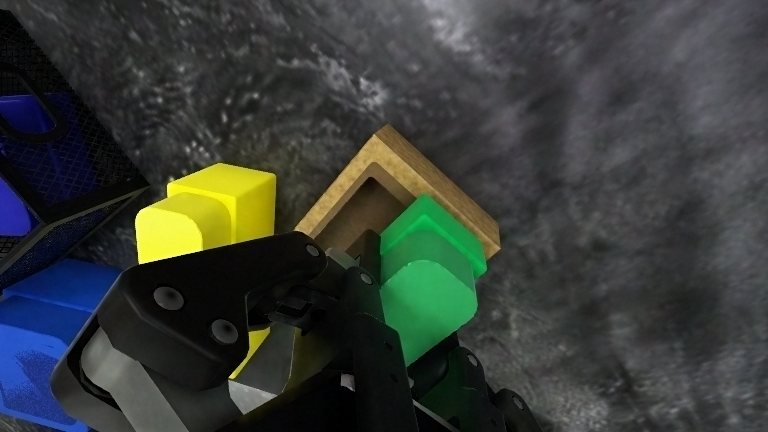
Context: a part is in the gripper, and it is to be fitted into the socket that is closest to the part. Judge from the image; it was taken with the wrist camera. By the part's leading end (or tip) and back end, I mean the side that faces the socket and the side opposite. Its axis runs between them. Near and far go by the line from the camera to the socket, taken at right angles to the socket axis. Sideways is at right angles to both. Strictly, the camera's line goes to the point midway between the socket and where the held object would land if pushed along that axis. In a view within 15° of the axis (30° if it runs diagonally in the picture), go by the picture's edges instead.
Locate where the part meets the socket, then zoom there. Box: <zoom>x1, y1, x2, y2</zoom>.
<zoom>180, 22, 590, 432</zoom>
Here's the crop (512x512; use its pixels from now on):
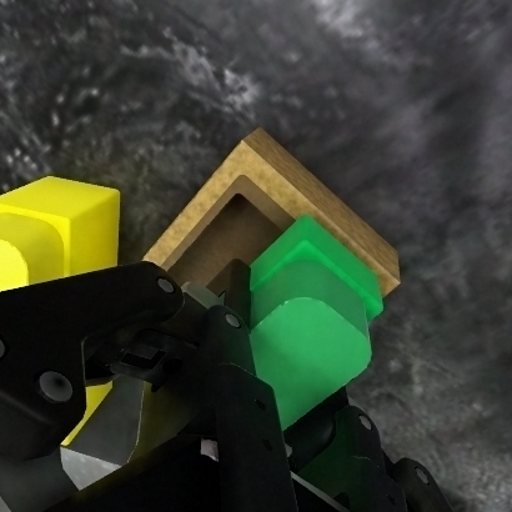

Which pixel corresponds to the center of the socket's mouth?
(215, 292)

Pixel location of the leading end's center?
(273, 307)

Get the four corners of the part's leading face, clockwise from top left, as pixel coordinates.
(177, 335), (305, 211), (379, 276), (246, 387)

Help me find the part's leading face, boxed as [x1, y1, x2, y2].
[177, 211, 379, 387]

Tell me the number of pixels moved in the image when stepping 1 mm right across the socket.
2.9

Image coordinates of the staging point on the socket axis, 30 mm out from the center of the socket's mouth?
(186, 337)

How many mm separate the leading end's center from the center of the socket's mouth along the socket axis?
3.9 mm

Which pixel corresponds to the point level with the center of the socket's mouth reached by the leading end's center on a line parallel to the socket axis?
(275, 302)

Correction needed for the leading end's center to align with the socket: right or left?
Left

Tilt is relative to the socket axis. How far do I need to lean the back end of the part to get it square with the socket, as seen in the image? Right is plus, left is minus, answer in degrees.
-8°

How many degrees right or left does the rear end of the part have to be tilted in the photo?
8° left.

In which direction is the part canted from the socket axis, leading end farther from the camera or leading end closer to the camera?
Closer

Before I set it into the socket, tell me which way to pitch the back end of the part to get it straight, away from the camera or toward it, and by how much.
Toward the camera by 2°

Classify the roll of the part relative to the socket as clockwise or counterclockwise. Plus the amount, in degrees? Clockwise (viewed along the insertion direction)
2 degrees clockwise

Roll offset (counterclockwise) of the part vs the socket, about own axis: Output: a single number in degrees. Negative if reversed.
-2
